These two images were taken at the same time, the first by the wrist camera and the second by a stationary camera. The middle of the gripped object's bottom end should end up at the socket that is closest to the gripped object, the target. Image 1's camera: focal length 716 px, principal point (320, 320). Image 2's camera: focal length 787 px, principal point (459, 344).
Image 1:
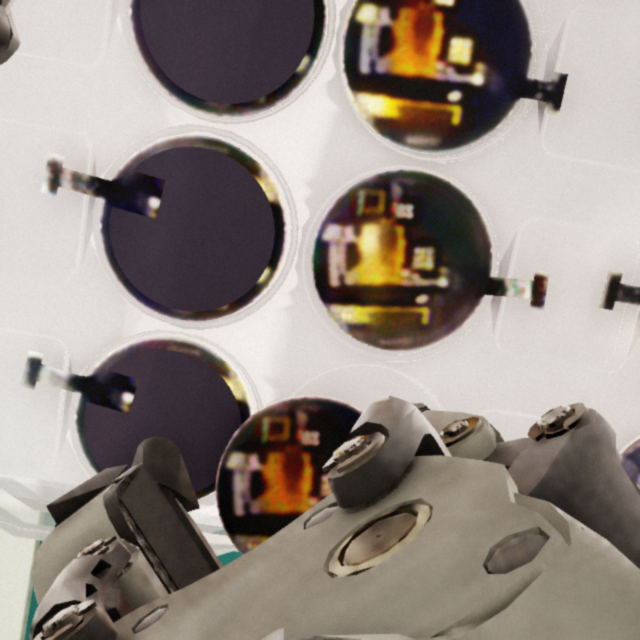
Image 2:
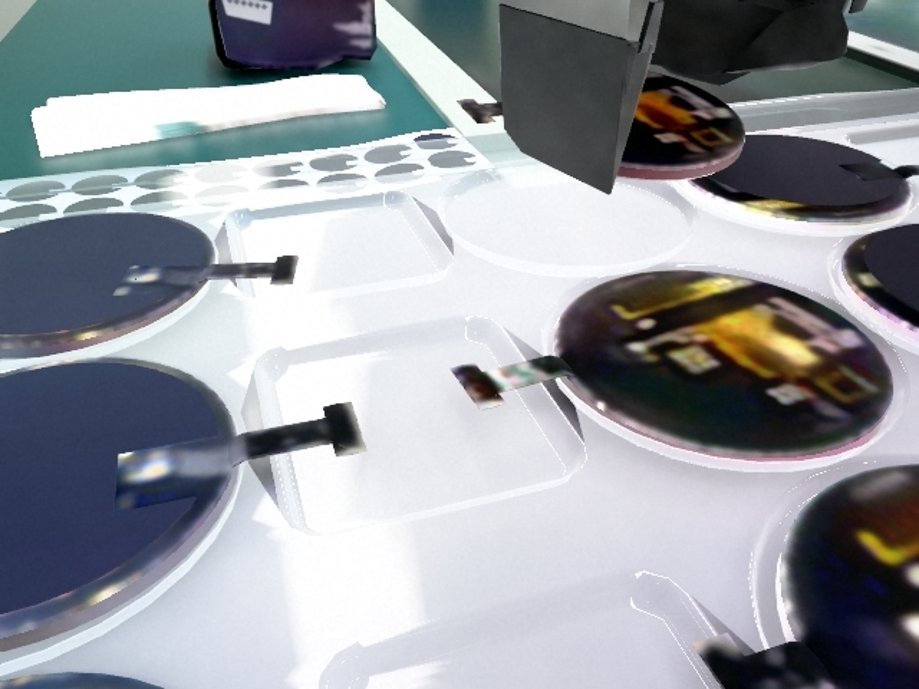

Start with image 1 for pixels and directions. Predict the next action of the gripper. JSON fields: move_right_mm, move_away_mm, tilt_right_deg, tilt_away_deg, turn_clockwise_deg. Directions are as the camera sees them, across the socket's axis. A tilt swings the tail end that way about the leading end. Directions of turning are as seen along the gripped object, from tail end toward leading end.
{"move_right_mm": 14.2, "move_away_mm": -0.9, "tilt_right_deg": 0, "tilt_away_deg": 9, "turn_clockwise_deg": 0}
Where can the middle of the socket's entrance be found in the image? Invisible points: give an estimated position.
(361, 454)
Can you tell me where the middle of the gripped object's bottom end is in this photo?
(309, 487)
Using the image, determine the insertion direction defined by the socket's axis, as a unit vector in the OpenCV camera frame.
[-0.04, -0.19, 0.98]
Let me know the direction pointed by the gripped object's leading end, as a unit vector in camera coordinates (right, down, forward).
[-0.02, -0.04, 1.00]
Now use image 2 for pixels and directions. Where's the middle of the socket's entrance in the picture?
(566, 205)
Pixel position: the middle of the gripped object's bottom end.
(622, 123)
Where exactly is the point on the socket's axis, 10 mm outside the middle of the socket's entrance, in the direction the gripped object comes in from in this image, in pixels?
(570, 155)
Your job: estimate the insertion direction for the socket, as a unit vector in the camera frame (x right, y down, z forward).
[0.00, 0.83, 0.55]
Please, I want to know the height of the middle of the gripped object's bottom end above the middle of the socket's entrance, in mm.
13.1 mm
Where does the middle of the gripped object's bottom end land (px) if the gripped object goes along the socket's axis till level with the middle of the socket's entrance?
(614, 187)
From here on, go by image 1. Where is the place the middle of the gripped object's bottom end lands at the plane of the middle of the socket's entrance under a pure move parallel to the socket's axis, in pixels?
(308, 466)
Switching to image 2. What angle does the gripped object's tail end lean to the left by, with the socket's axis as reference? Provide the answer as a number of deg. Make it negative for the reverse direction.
-6.0
